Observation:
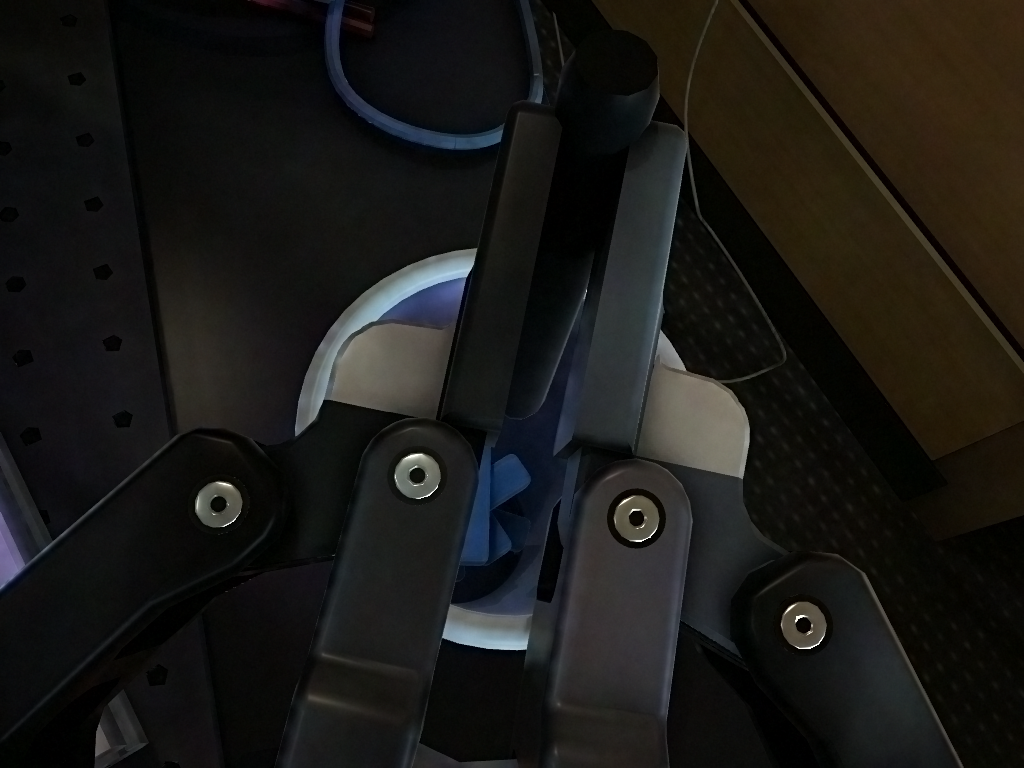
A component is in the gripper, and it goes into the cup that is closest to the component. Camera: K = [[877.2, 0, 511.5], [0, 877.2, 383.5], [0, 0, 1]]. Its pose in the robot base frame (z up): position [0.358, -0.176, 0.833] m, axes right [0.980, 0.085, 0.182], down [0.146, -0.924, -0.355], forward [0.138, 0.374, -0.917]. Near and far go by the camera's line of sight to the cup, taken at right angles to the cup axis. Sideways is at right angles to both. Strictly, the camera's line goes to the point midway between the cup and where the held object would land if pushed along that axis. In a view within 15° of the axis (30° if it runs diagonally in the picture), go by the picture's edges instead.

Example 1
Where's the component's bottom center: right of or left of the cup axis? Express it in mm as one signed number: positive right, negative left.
-2.1
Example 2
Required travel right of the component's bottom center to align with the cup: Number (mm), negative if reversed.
+2.1
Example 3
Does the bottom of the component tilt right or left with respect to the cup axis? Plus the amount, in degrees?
5 degrees right
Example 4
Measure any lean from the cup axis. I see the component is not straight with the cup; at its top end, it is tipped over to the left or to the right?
It is tipped to the left.
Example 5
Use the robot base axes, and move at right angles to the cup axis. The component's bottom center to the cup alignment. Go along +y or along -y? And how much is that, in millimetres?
3.9 mm -y
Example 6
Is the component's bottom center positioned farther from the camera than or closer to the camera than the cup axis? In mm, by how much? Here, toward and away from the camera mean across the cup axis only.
3.4 mm farther
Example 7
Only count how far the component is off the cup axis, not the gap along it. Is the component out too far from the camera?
Yes
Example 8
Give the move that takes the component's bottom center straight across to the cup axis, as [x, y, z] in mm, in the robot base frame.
[0.6, -3.9, 0.0]
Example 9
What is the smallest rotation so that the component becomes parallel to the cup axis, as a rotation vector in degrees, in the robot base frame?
[1, 5, 0]
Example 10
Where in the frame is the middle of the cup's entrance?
(511, 428)
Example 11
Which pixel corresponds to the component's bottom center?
(516, 399)
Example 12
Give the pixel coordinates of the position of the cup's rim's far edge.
(592, 287)
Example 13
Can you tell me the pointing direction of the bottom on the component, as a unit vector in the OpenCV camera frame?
[-0.10, 0.38, 0.92]
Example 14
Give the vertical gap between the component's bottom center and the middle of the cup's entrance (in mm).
6.8
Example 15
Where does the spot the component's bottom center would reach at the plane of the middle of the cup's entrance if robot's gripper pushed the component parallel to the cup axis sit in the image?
(510, 410)
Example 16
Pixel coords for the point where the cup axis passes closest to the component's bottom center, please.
(518, 417)
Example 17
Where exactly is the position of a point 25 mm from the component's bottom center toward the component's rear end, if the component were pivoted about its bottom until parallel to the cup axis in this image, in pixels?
(542, 352)
